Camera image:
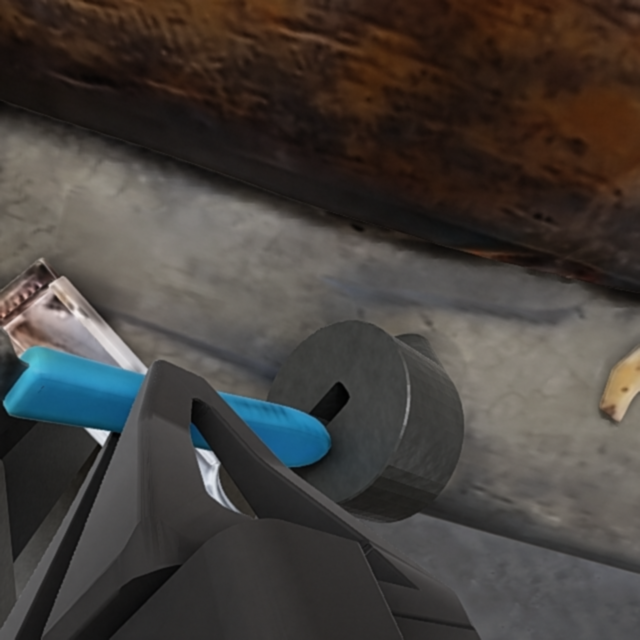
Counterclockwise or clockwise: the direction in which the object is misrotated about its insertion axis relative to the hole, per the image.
clockwise
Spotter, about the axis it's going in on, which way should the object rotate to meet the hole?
Counterclockwise
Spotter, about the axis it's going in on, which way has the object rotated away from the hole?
Clockwise
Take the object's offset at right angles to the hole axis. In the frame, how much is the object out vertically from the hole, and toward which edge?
12.2 mm, toward the bottom edge
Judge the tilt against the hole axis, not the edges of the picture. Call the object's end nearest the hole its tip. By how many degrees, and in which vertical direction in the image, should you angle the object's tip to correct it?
4° down
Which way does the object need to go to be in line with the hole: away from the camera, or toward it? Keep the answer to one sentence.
It needs to go away from the camera.
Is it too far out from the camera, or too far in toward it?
Too far in toward the camera, 4.2 mm.
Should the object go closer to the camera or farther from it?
Farther
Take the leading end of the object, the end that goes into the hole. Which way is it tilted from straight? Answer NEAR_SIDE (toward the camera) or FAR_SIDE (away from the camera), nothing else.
FAR_SIDE
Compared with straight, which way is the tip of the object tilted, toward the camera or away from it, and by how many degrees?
Away from the camera, 7°
